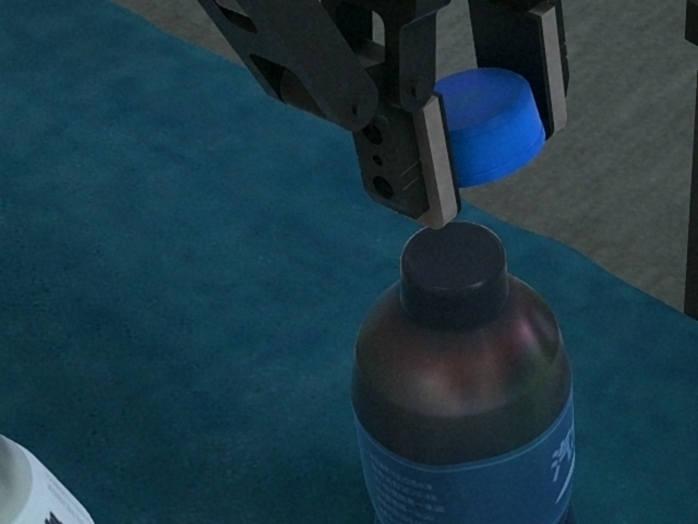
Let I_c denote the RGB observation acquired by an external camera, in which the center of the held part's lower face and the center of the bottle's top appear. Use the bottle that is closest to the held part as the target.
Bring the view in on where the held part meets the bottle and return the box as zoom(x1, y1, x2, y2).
zoom(308, 20, 698, 410)
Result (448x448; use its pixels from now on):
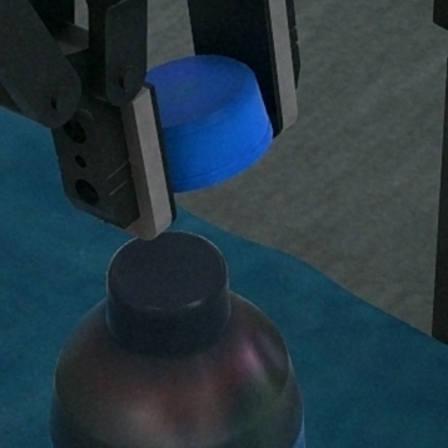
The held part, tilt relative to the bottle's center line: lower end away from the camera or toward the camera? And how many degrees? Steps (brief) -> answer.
Lower end at (194, 150)
10 mm back along its center line: (182, 110)
If it were straight, that would be at (192, 114)
The difference has a component of 6.4 px away from the camera
At about 3.07 px/mm, that's 6.4 / 3.07 = 2.1 mm
Its back end leans asin(2.1 / 10) = 12° that way, so its lower end points toward the camera
Answer: Toward, 12°
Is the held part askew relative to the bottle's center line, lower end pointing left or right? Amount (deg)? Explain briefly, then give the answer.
Lower end at (194, 150)
10 mm back along its center line: (182, 110)
If it were straight, that would be at (192, 114)
The difference has a component of 10.2 px left
At about 4.75 px/mm, that's 10.2 / 4.75 = 2.1 mm
Its back end leans asin(2.1 / 10) = 12° that way, so its lower end points right
Answer: Right, 12°
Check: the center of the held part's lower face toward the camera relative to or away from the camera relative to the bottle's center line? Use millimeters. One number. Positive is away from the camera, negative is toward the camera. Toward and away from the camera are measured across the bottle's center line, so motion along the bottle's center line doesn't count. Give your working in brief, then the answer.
Lower end at (194, 150), bottle at (166, 267)
Gap along the axis ≈ 38.1 mm
Pushed straight on, it lands at (199, 278)
Its miss has a component of 11.8 px toward the camera
Scale that way ≈ 3.09 px/mm
Offset = 11.8 / 3.09 = 3.8 mm
Answer: -3.8
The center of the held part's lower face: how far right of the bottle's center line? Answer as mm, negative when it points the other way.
7.2
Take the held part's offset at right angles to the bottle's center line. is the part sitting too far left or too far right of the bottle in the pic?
too far right
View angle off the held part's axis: 62°
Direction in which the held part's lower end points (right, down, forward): [0.28, 0.82, 0.50]
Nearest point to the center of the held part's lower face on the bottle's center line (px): (160, 140)
